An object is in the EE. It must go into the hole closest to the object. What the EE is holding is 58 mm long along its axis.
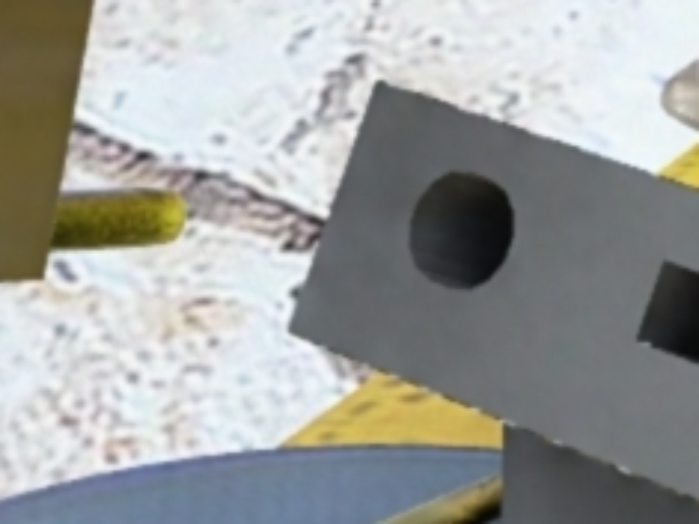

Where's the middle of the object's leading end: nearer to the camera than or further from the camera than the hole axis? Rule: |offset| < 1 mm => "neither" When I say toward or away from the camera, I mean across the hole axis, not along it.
Further

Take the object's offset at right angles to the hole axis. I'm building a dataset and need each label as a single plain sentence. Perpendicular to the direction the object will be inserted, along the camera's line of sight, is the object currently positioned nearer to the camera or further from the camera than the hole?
It is positioned further from the camera.

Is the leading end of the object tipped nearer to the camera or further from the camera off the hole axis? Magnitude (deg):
0 degrees

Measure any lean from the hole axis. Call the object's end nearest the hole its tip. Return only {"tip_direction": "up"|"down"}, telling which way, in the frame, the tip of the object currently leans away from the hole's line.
{"tip_direction": "up"}

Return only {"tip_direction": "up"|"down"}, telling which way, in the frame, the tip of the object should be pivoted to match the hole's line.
{"tip_direction": "down"}

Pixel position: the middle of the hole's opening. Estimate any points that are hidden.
[461, 230]

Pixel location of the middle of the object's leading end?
[170, 215]

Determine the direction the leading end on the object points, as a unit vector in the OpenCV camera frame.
[0.54, -0.02, 0.84]

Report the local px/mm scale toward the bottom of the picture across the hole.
16.3

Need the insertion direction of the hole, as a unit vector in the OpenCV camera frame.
[0.49, 0.18, 0.85]

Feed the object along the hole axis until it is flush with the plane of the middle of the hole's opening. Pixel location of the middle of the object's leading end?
[388, 276]
